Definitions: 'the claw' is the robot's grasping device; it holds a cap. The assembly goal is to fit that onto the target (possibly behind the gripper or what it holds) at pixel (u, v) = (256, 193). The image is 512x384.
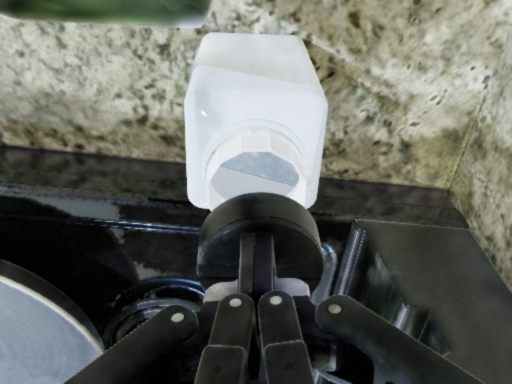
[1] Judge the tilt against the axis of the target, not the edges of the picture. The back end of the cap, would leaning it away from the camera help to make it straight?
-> No
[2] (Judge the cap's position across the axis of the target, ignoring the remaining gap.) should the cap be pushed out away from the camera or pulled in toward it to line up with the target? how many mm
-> pulled in toward the camera, 14.5 mm
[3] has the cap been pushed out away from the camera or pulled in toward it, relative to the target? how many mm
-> pushed out away from the camera, 14.5 mm
